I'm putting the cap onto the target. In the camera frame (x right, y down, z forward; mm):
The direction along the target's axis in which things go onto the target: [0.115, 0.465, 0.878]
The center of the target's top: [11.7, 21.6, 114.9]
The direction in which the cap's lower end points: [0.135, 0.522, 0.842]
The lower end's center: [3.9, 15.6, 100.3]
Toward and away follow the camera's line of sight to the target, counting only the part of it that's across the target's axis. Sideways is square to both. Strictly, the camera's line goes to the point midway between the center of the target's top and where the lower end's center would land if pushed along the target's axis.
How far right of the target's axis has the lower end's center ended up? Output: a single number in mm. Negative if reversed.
-6.0

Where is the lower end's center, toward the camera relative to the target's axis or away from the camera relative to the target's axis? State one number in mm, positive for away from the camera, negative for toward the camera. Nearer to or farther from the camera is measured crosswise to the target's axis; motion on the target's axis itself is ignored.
-0.7

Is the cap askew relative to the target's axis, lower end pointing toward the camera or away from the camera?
toward

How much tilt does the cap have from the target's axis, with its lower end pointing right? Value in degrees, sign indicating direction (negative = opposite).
1
